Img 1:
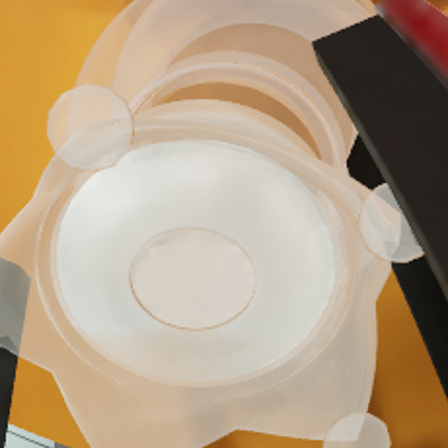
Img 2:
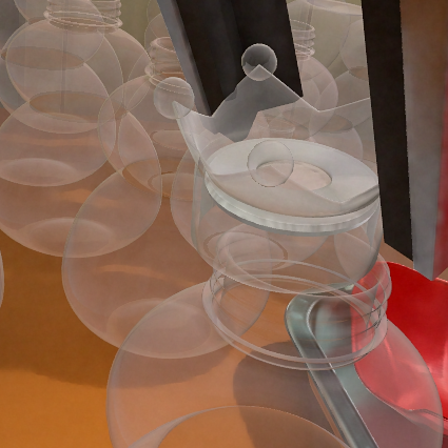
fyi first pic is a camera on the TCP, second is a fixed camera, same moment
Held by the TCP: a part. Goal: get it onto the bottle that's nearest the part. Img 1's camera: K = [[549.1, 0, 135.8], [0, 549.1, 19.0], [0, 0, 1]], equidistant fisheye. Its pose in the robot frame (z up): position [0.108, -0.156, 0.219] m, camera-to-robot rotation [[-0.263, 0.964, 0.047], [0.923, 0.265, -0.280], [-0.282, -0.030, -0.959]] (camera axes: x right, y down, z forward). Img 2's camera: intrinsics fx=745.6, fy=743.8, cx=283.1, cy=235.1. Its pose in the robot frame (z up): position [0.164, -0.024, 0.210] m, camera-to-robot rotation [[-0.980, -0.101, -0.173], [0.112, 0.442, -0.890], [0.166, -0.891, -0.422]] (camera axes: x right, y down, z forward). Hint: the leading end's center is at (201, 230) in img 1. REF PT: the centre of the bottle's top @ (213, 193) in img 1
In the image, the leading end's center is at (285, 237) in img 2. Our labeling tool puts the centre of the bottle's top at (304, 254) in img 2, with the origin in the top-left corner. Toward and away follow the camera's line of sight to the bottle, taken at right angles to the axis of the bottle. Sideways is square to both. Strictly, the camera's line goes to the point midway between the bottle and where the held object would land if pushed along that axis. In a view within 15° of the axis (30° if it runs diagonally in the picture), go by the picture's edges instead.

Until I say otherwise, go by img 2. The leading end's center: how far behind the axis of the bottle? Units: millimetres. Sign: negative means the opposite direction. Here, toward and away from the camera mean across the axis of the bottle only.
-1.2

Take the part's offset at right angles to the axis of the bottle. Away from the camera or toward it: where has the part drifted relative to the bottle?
Toward it

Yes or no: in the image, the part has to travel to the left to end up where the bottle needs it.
No

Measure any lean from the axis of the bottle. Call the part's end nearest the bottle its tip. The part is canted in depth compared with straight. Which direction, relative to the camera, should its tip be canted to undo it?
Toward the camera

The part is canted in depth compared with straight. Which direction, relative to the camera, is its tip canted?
Away from the camera

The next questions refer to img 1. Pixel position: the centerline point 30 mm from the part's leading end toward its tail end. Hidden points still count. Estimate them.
(177, 361)

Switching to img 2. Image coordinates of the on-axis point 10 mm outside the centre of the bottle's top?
(312, 210)

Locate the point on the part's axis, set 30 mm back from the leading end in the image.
(304, 101)

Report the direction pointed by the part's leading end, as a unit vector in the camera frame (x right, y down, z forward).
[-0.12, 0.83, 0.54]

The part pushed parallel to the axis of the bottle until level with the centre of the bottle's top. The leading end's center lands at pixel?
(282, 252)

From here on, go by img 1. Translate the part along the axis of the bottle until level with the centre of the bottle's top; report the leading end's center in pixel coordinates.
(205, 222)

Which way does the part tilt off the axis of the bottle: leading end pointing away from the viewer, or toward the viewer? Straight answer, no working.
Toward
